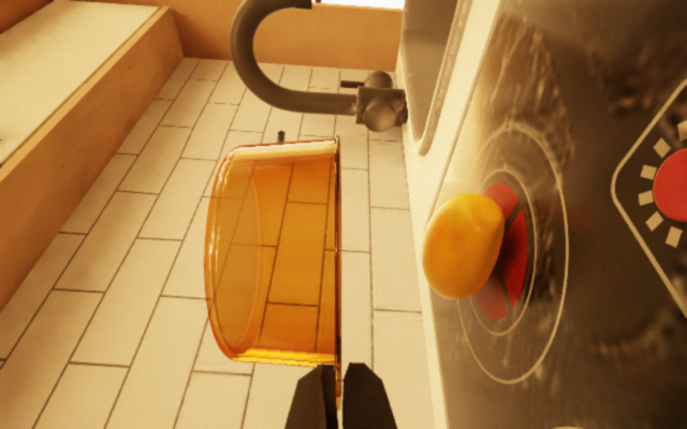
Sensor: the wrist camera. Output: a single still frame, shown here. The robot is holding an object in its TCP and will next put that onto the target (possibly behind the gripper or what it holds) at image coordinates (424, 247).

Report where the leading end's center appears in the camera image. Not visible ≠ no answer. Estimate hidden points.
[339, 250]
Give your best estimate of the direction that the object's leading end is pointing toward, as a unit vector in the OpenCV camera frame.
[1.00, 0.00, 0.02]
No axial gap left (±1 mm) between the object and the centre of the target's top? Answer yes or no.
no
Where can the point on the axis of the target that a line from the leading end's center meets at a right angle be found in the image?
[340, 242]
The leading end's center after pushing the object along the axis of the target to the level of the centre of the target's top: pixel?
[423, 255]
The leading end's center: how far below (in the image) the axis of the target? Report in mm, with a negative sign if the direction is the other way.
3
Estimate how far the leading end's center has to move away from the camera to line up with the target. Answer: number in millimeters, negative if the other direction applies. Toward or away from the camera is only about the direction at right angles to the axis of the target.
-2
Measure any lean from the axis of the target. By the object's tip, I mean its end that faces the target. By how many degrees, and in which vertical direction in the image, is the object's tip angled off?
4° up
